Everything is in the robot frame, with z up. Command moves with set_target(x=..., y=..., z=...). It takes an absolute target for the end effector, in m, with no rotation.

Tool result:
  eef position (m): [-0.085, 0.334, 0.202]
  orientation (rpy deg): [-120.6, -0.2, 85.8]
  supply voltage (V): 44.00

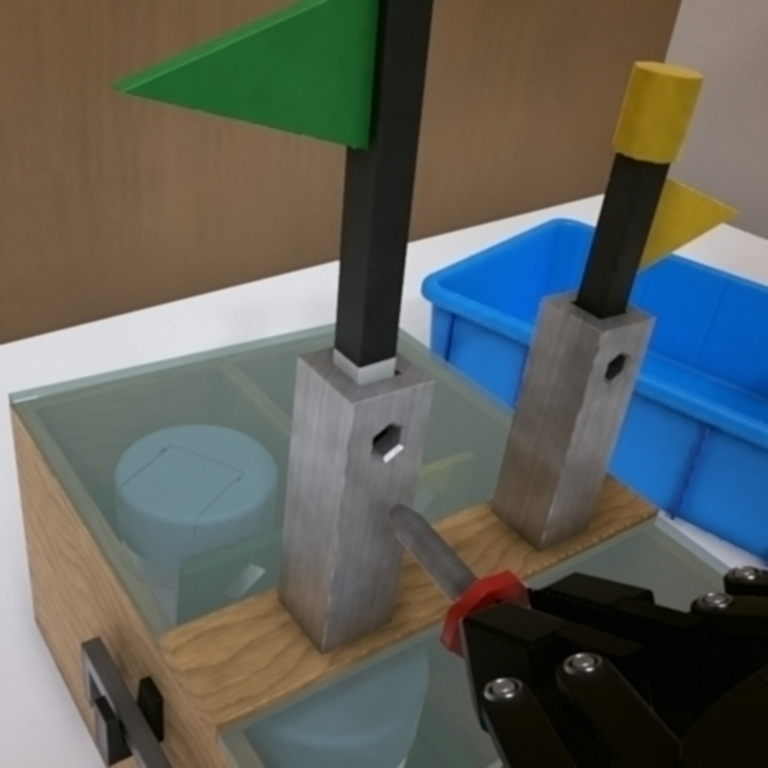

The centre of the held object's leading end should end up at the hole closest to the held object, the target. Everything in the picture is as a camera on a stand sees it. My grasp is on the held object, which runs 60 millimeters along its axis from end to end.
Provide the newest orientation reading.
[-120.6, -0.2, 85.8]
